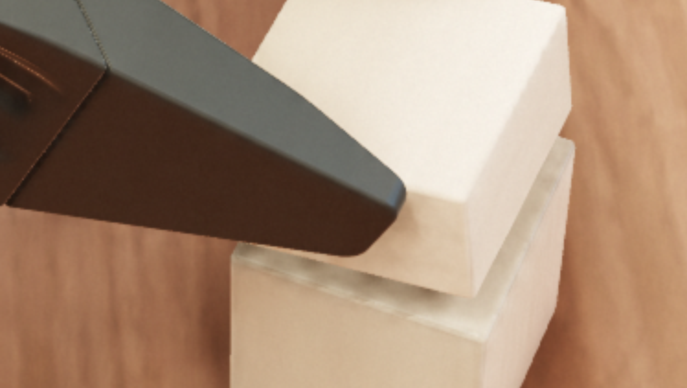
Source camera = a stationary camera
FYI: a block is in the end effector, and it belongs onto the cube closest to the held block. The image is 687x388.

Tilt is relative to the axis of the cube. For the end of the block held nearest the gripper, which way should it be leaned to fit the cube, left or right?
right

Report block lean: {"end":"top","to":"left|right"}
{"end":"top","to":"left"}

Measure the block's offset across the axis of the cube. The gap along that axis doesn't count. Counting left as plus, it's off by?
0.6 mm

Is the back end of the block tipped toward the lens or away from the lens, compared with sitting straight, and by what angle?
Away from the lens, 4°

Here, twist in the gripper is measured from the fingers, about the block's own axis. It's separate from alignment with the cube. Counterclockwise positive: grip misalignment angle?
-2°
